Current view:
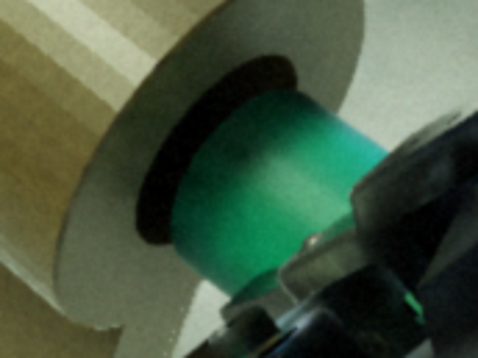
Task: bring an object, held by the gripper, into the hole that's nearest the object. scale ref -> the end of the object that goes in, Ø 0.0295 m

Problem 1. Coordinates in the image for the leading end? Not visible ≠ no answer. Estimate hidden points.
[244, 178]

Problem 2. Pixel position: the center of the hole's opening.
[217, 151]

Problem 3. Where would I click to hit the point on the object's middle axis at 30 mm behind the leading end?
[400, 289]

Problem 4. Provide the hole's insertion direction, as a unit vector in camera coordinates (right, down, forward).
[-0.71, -0.58, 0.40]

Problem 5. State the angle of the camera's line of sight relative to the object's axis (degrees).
58.6°

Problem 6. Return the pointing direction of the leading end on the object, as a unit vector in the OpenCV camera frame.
[-0.68, -0.50, 0.53]

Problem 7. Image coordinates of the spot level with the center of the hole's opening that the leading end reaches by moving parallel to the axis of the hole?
[223, 161]

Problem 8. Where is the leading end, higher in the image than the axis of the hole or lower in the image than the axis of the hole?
Lower

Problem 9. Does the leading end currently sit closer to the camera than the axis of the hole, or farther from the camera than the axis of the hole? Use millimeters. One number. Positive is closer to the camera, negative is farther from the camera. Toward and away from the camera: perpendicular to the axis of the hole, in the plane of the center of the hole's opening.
-4

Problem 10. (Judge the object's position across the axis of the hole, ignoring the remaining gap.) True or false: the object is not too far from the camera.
False

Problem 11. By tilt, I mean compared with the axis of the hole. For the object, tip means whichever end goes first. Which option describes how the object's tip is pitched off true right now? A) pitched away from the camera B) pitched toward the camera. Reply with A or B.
A

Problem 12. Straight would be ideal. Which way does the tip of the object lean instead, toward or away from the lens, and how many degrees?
Away from the lens, 8.6°

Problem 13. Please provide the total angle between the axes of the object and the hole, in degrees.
8.9°
